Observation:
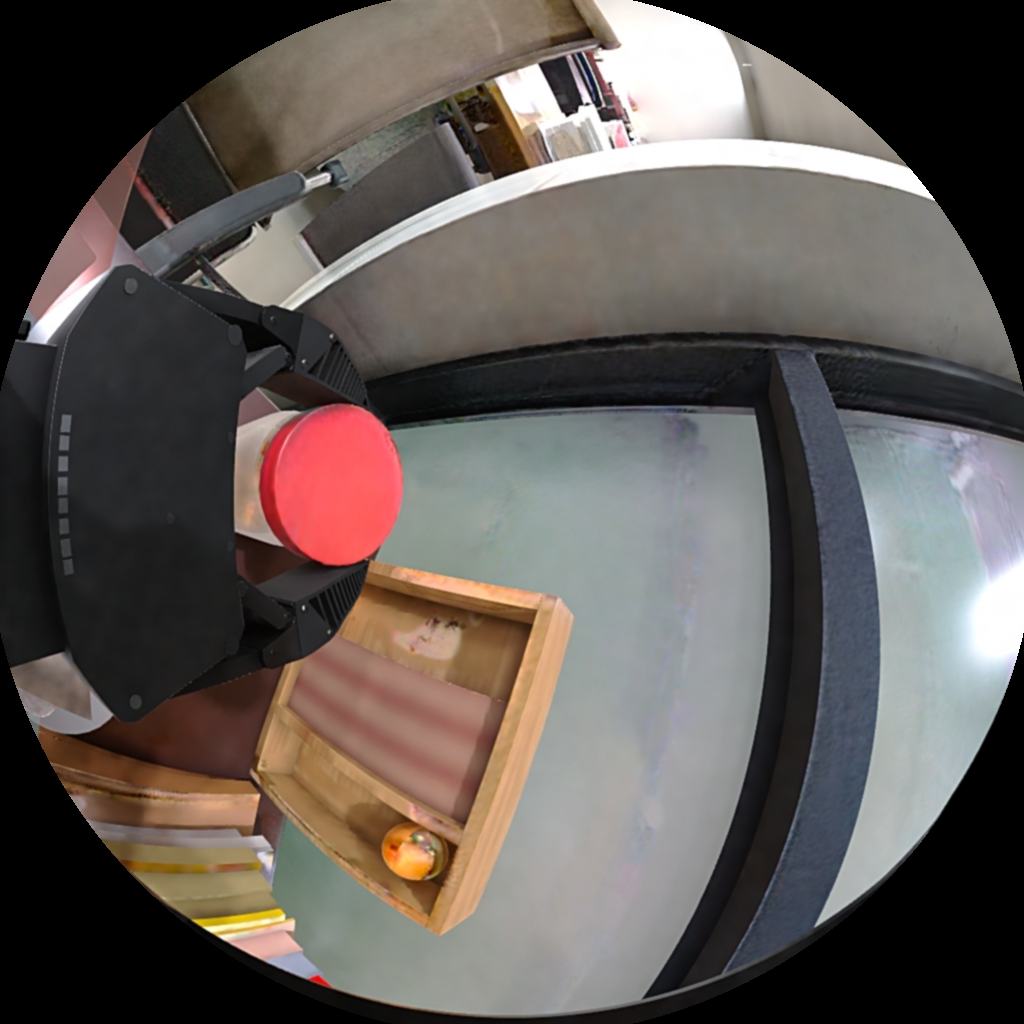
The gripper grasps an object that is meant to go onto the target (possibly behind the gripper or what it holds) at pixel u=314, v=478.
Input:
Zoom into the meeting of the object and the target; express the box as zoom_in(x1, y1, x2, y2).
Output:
zoom_in(200, 340, 440, 580)
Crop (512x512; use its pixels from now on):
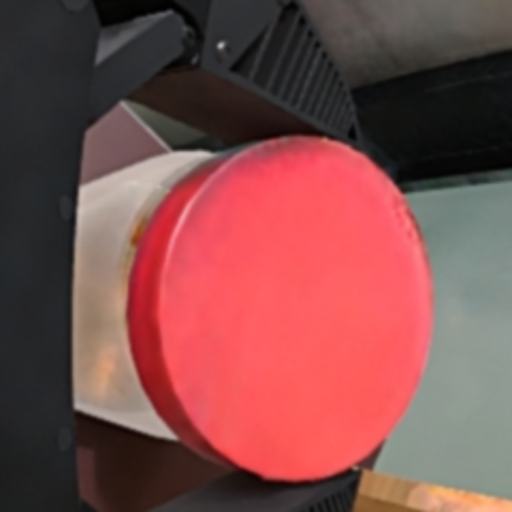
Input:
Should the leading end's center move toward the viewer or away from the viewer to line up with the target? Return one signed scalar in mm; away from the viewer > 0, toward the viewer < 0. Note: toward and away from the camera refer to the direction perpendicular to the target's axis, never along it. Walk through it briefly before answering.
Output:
Leading end at (273, 308), target at (243, 294)
Gap along the axis ≈ 7.4 mm
Pushed straight on, it lands at (256, 308)
Its miss has a component of 13.8 px away from the viewer
Scale that way ≈ 3.64 px/mm
Offset = 13.8 / 3.64 = 3.8 mm
=> -3.8
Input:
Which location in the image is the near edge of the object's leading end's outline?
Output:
(125, 310)
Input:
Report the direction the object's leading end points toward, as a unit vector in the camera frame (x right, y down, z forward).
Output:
[-0.88, -0.06, 0.47]
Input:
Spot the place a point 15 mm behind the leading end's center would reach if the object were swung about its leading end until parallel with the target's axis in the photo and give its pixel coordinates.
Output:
(312, 308)
